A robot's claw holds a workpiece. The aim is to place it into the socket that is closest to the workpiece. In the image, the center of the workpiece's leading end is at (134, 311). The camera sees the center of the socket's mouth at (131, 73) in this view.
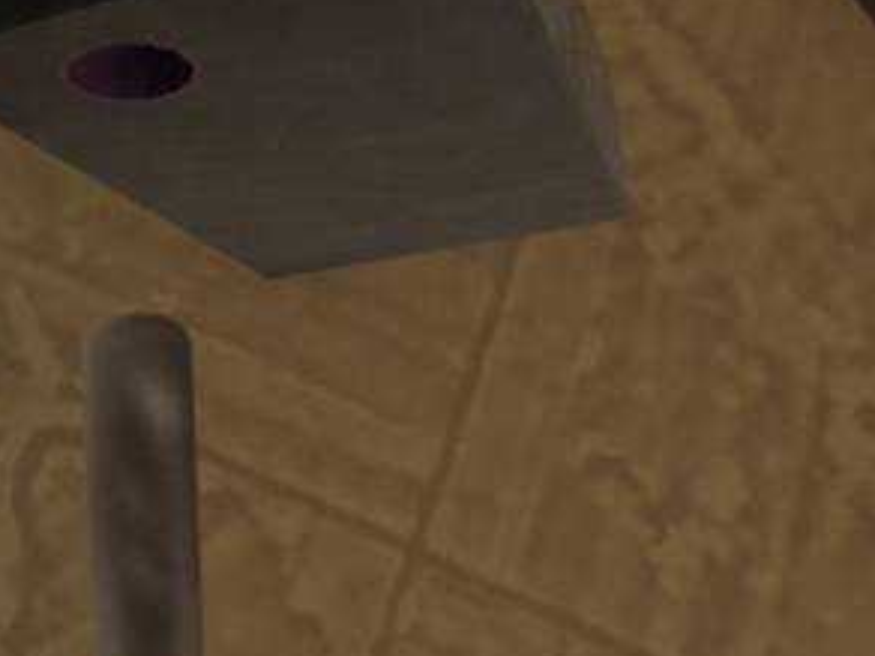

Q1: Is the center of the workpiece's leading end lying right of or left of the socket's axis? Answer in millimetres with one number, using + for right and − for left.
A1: -0.5

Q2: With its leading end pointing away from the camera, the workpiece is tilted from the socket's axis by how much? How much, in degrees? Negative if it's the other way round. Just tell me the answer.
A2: -12

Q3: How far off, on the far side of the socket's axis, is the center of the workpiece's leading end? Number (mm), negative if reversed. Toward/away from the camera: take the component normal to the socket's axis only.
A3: 2.4

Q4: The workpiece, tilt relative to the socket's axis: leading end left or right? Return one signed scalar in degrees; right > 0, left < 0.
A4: -1

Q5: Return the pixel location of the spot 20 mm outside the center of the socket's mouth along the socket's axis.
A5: (136, 243)

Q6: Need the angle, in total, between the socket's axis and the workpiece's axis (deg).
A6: 12
